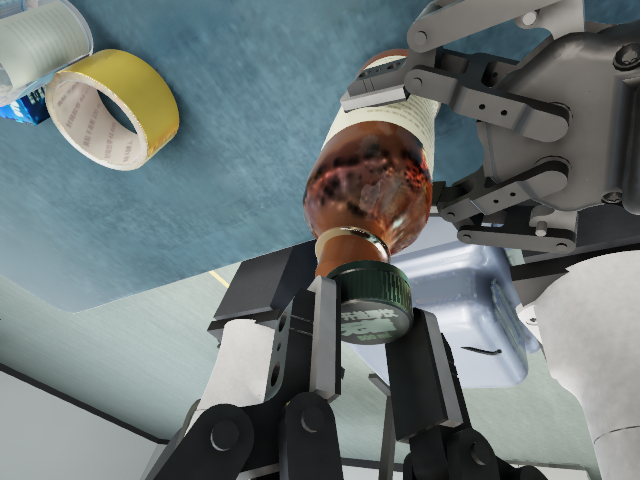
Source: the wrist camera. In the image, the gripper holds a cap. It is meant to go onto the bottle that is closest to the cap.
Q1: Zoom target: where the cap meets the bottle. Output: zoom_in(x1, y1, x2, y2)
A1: zoom_in(270, 190, 470, 390)
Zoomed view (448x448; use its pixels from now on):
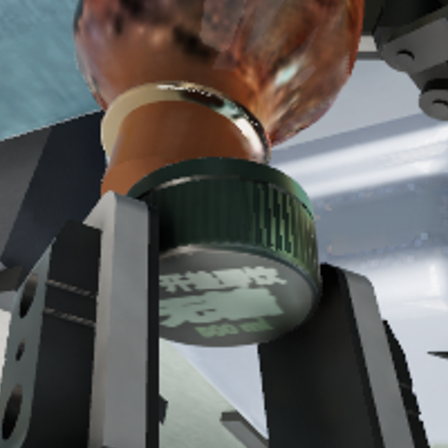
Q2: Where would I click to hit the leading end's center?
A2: (214, 216)
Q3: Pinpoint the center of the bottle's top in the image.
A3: (168, 204)
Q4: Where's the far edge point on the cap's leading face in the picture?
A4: (201, 267)
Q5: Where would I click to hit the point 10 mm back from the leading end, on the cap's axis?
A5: (216, 270)
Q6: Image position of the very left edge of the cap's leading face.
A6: (119, 209)
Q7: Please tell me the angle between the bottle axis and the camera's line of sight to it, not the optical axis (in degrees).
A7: 53.4°
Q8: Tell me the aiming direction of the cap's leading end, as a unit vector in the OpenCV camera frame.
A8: [0.06, -0.73, 0.68]
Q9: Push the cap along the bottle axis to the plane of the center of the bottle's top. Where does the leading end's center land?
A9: (221, 177)
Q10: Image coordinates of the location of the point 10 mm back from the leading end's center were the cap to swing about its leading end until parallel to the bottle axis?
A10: (205, 268)
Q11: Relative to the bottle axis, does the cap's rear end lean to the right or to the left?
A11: right
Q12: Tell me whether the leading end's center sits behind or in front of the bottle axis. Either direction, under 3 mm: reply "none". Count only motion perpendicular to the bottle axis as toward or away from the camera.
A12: in front
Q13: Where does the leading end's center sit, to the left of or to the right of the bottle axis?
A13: right
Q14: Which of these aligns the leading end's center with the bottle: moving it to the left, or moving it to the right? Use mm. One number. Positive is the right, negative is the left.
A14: -8.1
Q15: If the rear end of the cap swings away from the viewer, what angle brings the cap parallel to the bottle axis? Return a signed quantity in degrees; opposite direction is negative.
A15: -0.2
